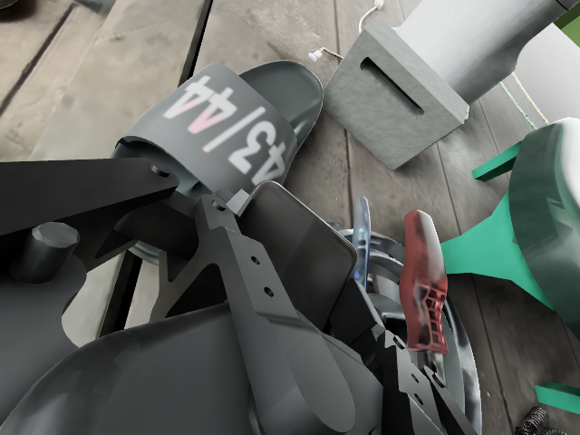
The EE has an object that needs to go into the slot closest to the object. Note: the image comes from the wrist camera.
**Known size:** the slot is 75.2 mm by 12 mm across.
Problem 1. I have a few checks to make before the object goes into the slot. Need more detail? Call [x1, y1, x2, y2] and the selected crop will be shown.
[170, 0, 530, 360]
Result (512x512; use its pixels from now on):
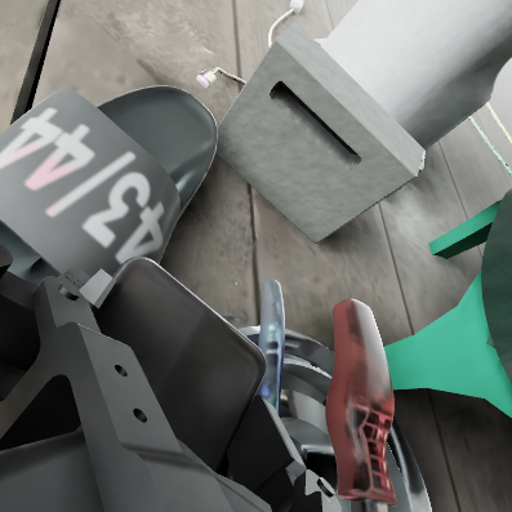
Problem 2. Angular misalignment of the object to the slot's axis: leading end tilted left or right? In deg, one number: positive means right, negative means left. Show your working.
Leading end at (205, 306)
30 mm back along its center line: (166, 369)
If it were straight, that would be at (167, 365)
The difference has a component of 3.0 px left
At about 2.72 px/mm, that's 3.0 / 2.72 = 1.1 mm
Its tail end leans asin(1.1 / 30) = 2° that way, so its leading end points right
So: +2
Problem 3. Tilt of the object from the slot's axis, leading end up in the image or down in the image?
up
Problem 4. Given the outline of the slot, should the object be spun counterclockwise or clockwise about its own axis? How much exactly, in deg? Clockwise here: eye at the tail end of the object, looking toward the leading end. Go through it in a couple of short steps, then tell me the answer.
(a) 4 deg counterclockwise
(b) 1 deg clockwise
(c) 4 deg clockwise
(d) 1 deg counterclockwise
Across its leading end, its midline runs from (143, 255) to (262, 353)
Matched to the slot, that would run from (141, 257) to (265, 352)
So it's rolled about 4° clockwise
So: a
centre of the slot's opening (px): (315, 127)
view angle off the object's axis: 65 deg
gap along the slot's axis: 168.8 mm
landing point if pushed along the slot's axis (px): (319, 128)
